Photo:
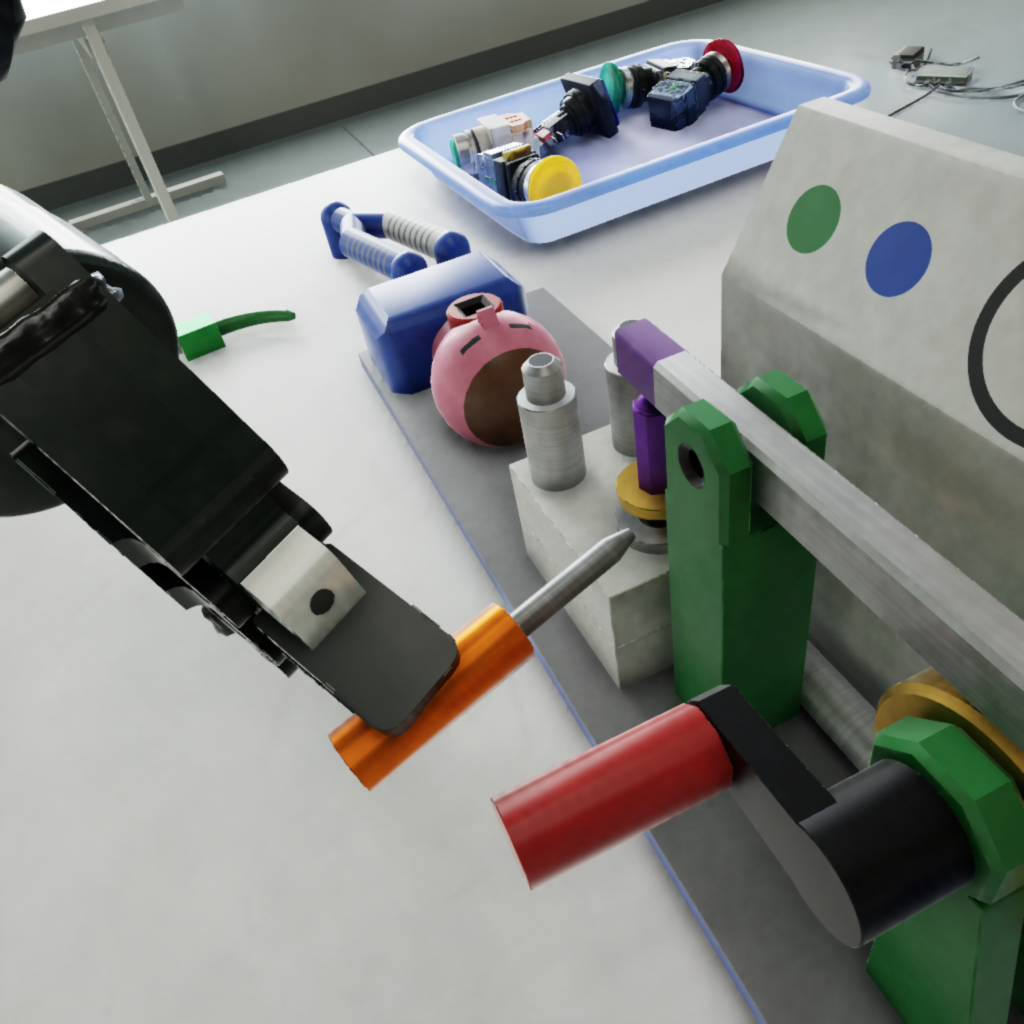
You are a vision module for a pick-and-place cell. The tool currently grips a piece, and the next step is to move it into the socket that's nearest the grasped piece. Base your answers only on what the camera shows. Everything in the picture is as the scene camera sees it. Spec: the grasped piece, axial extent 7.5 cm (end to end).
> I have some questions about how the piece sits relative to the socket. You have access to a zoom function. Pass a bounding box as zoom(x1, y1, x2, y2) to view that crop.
zoom(480, 370, 760, 650)
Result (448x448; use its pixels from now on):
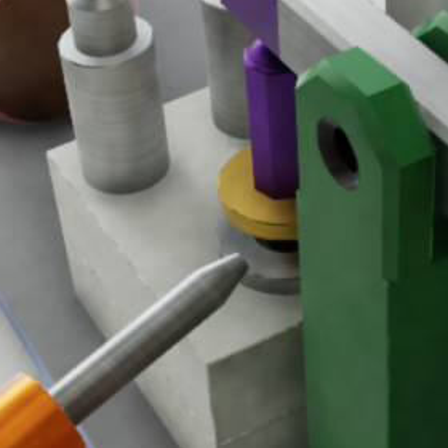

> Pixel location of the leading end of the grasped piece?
(241, 261)

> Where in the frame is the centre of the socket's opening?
(337, 153)

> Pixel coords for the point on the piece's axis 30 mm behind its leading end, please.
(72, 399)

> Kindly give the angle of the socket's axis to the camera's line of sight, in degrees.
66 deg

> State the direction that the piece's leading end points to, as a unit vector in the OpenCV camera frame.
[0.77, -0.59, 0.25]

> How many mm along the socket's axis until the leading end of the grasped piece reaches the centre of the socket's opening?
16 mm

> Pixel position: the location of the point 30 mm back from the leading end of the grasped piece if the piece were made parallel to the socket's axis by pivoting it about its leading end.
(40, 347)

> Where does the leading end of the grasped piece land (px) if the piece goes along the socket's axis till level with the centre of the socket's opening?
(346, 216)

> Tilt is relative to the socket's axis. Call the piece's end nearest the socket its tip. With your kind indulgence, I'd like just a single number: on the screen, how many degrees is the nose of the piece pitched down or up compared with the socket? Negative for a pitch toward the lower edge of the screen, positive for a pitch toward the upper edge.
+15°

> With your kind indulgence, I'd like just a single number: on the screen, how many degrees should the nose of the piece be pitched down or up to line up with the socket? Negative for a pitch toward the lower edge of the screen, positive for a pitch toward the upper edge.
-15°

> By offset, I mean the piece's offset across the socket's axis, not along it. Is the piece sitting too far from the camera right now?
Yes

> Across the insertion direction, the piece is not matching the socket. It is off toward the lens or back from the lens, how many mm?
Back from the lens, 6 mm.

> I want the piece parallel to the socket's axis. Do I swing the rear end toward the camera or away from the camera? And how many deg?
Away, 3 deg

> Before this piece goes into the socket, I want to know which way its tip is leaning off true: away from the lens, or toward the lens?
Away from the lens
